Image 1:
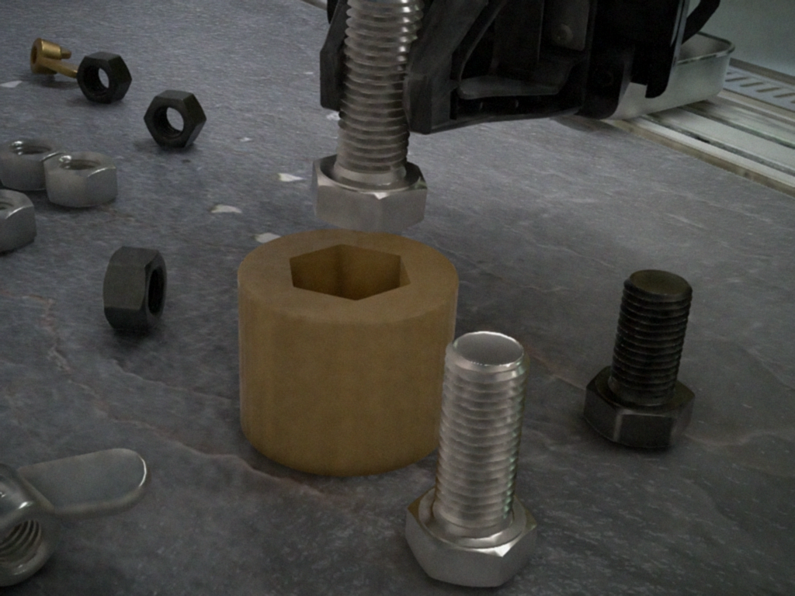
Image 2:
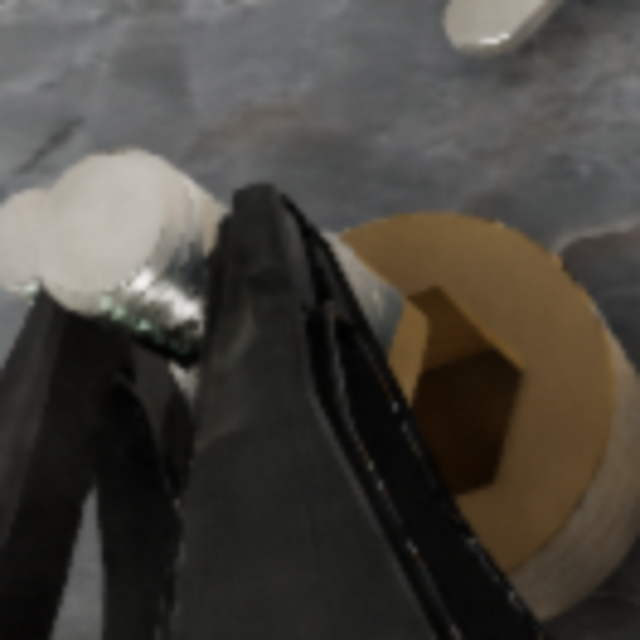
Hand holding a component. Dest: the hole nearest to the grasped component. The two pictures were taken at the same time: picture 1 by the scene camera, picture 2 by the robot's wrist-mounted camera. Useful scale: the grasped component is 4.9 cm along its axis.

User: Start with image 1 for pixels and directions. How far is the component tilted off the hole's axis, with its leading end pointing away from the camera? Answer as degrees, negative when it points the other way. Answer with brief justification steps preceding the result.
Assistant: Leading end at [365, 211]
30 mm back along its center line: [378, 82]
If it were straight, that would be at [371, 80]
The difference has a component of 1.3 px toward the camera
At about 1.26 px/mm, that's 1.3 / 1.26 = 1.0 mm
Its back end leans asin(1.0 / 30) = 2° that way, so its leading end points away from the camera
Final answer: 2
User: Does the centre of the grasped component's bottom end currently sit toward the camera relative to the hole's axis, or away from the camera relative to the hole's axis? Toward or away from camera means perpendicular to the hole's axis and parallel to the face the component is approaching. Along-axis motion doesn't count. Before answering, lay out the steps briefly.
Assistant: Image 1: leading end at [365, 211], hole at [348, 270]
Image 2: leading end at [324, 365], hole at [407, 402]
Let g be the gap along the axis, d the offset away from image 1's camera, and s the offset to the right in image 1
s ≈ 3.4 mm
In image 1 it looks 13.5 mm out along the axis: 0.91 g + 0.42 d = 13.5
In image 2 it looks 10.2 mm out along the axis: 0.38 g - 0.9 d + 0.2 s = 10.2
Solving: g = 16.5 mm, d = -3.6 mm
Final answer: Toward
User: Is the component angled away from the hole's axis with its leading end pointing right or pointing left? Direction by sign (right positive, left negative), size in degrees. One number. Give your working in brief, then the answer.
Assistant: Leading end at [365, 211]
30 mm back along its center line: [378, 82]
If it were straight, that would be at [371, 80]
The difference has a component of 7.4 px right
At about 4.7 px/mm, that's 7.4 / 4.7 = 1.6 mm
Its back end leans asin(1.6 / 30) = 3° that way, so its leading end points left
Final answer: -3
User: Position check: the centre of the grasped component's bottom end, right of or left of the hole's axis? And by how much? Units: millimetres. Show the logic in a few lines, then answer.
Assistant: Leading end at [365, 211], hole at [348, 270]
Gap along the axis ≈ 16.6 mm
Pushed straight in, it lands at [363, 277]
Its miss has a component of 14.8 px right
Scale that way ≈ 4.28 px/mm
Offset = 14.8 / 4.28 = 3.5 mm
Final answer: Right, 3.5 mm
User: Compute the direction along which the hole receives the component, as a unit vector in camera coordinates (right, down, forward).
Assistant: [-0.05, 0.89, 0.44]
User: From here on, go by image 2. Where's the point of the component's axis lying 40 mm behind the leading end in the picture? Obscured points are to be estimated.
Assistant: [150, 255]
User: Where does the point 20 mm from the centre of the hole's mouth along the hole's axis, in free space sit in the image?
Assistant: [354, 361]
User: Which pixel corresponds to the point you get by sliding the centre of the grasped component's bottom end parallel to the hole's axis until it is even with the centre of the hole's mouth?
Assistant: [369, 398]
